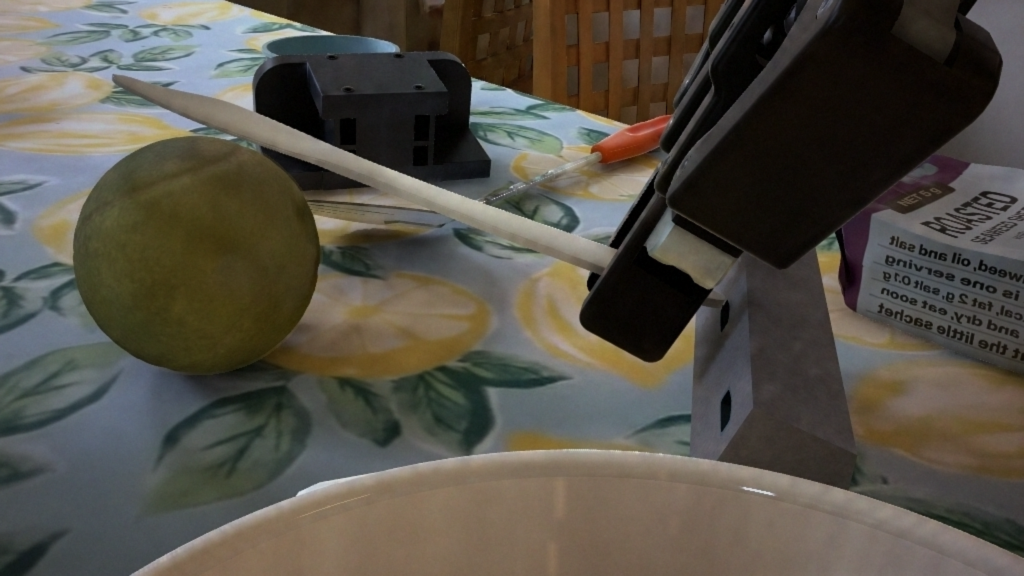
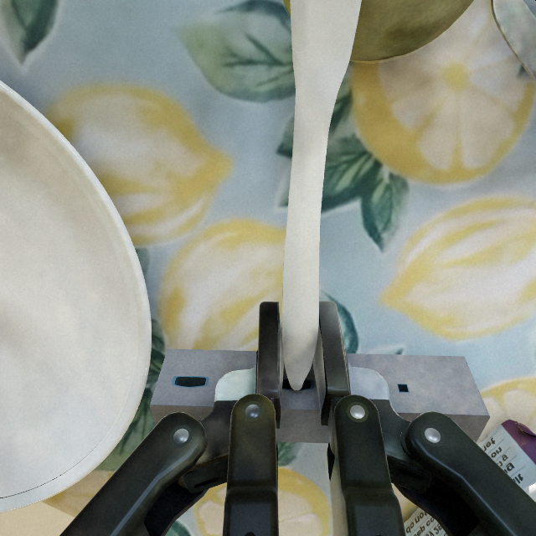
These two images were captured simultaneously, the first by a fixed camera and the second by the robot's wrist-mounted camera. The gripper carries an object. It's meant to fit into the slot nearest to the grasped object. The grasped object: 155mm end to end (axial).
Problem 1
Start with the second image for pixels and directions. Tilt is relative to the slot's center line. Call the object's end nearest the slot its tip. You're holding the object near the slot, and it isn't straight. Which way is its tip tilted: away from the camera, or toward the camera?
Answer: toward

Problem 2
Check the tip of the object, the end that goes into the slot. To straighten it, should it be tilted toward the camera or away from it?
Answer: Away from it

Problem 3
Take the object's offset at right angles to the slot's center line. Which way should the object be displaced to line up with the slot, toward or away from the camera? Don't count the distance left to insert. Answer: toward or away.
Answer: away

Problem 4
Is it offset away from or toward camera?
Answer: Toward
